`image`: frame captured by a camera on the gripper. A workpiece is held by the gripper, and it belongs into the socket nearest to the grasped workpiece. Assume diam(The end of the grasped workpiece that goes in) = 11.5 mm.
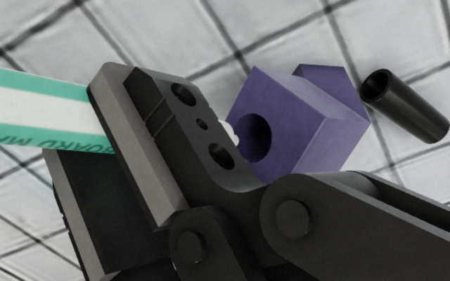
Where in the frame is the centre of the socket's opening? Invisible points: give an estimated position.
(251, 138)

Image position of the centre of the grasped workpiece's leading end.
(237, 141)

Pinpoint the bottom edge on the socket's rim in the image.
(250, 163)

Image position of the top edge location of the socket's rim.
(251, 113)

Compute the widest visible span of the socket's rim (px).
50 px

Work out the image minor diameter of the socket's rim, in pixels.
40 px

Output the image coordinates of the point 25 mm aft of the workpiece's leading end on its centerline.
(183, 133)

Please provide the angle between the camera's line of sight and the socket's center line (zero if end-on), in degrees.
37°

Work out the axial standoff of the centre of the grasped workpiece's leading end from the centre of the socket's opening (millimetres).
2.1 mm

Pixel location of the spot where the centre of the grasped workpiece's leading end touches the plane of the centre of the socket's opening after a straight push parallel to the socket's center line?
(241, 141)

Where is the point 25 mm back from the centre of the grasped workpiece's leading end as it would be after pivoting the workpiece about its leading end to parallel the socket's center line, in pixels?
(181, 140)

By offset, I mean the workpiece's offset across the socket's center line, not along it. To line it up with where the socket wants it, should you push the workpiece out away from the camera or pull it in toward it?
Pull in

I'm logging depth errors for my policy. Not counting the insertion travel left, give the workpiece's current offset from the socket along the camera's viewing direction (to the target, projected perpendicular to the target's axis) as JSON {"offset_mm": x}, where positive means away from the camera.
{"offset_mm": 3.8}

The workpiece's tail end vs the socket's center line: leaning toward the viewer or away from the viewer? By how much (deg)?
Toward, 1°

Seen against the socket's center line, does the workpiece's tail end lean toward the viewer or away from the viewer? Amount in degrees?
Toward, 1°

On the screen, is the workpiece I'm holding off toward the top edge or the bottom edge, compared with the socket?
bottom

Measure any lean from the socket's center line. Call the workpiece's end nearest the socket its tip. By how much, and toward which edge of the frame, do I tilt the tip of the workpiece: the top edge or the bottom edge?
4° toward the top edge

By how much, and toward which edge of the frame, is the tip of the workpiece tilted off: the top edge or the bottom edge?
4° toward the bottom edge
